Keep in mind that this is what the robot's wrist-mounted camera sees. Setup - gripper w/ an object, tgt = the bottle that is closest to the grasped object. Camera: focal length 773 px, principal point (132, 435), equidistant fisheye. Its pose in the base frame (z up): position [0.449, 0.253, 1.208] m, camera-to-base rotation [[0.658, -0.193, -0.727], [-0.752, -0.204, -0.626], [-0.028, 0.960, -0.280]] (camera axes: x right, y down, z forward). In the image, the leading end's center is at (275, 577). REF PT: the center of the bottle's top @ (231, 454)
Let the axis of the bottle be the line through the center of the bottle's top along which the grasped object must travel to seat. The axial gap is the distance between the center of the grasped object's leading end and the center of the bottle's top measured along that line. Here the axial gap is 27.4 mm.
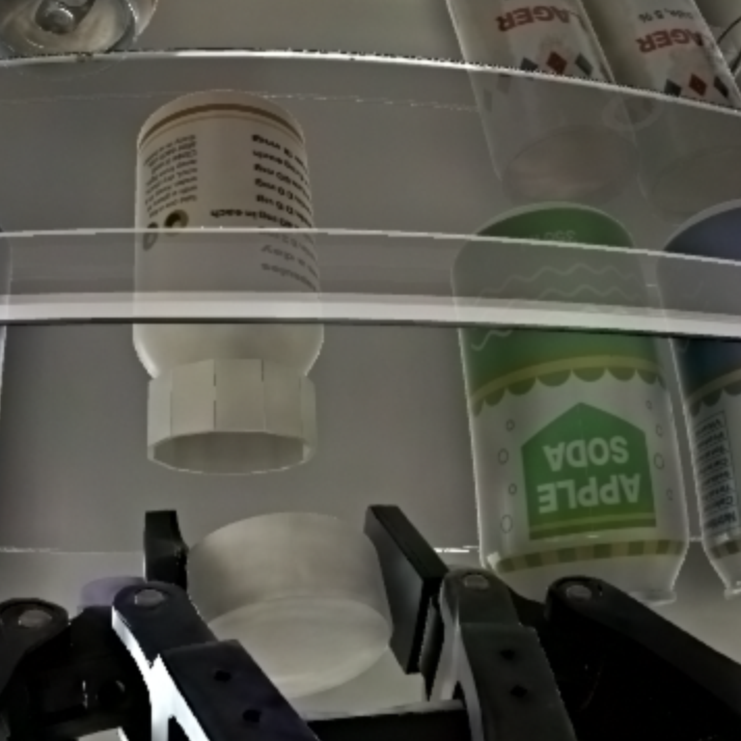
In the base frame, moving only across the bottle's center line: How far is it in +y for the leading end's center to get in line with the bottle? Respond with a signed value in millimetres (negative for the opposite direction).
5

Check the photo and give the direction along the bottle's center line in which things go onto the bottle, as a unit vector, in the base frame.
[0.00, 0.00, -1.00]

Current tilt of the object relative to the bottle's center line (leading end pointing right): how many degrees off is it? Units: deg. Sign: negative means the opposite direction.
-6.0

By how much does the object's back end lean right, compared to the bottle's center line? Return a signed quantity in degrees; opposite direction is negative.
6.0

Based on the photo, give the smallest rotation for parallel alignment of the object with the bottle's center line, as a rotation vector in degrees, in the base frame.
[18, -23, 0]

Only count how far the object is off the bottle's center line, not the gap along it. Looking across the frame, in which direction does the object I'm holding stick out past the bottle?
To the right.

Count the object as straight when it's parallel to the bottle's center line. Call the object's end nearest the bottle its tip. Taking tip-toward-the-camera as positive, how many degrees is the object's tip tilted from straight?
-29.0 degrees

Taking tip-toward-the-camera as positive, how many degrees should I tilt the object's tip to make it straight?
29.0 degrees

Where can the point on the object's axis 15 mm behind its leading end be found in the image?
(284, 638)

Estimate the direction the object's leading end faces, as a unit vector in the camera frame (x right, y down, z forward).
[-0.01, -0.70, 0.72]

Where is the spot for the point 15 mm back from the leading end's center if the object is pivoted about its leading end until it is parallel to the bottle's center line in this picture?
(275, 648)

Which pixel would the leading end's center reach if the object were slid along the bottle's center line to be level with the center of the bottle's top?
(274, 453)

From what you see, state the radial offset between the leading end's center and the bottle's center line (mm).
10 mm
